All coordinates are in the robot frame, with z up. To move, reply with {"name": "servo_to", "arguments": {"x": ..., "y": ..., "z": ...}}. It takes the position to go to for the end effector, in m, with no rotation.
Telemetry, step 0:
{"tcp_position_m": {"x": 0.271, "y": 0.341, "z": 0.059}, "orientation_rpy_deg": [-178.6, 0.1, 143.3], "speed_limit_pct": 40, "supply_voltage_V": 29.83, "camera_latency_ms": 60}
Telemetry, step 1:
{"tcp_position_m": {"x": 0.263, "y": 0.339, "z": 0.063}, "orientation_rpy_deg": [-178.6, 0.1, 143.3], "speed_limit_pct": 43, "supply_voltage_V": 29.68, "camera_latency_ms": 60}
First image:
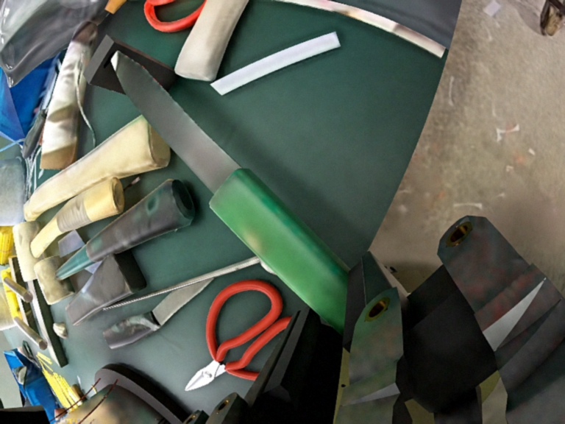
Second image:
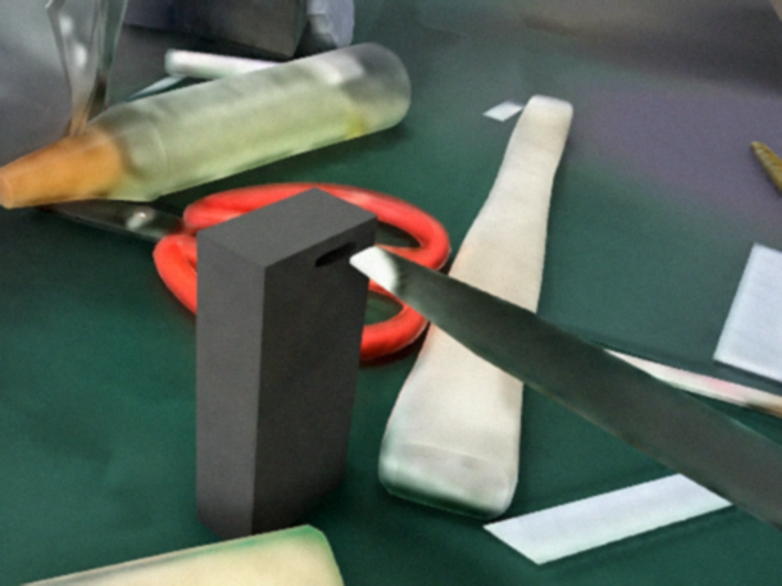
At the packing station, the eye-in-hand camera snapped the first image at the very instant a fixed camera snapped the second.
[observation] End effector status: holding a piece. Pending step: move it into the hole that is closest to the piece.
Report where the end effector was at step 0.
{"x": 0.271, "y": 0.341, "z": 0.059}

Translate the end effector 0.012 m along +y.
{"name": "servo_to", "arguments": {"x": 0.263, "y": 0.351, "z": 0.063}}
